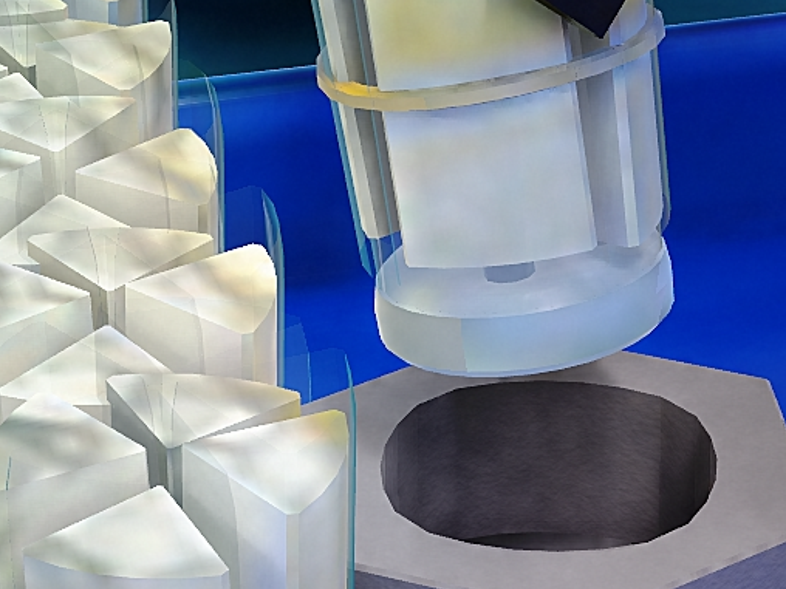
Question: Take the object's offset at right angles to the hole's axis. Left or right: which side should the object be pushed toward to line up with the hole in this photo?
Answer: right
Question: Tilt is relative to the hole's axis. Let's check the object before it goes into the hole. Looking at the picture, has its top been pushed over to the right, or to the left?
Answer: Left
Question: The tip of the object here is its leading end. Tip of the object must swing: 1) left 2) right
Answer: 1
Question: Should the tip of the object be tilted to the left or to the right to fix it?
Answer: The tip should be tilted to the left.
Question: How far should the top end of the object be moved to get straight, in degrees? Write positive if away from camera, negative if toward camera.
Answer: -7°
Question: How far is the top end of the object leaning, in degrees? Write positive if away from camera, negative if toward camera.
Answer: +7°
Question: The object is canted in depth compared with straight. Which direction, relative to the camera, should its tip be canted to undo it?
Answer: Away from the camera
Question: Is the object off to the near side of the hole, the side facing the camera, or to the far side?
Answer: far
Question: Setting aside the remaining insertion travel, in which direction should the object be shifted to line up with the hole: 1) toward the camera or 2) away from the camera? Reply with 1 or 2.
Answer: 1
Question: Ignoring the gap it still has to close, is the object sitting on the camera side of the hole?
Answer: No
